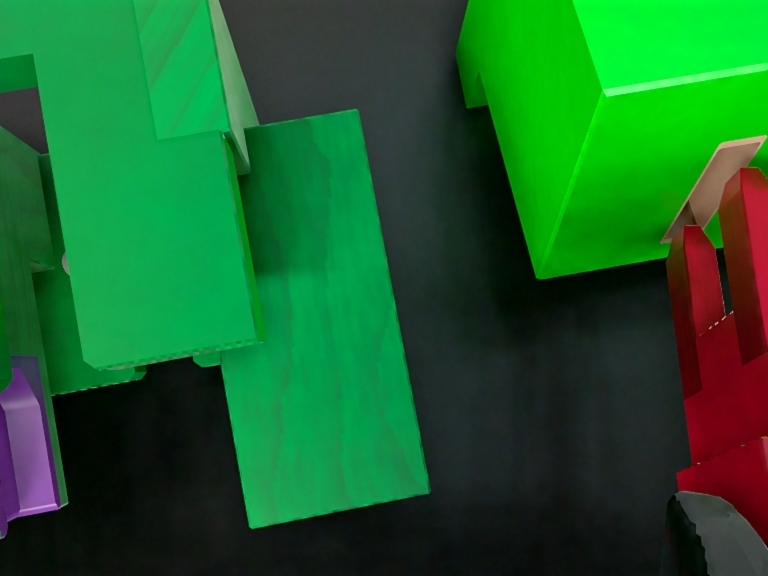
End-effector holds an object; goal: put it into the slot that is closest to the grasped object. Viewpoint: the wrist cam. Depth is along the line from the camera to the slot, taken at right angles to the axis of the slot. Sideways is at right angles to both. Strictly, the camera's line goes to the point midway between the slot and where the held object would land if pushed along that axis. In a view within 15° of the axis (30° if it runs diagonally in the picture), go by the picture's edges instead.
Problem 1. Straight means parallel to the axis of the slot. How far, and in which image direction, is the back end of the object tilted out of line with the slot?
10° to the left
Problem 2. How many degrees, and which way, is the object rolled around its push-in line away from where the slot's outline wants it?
5° clockwise.
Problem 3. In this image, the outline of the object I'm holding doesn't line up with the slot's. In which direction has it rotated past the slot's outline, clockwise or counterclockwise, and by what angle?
Clockwise, 5°.
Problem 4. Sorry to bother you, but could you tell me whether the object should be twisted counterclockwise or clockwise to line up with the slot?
Counterclockwise
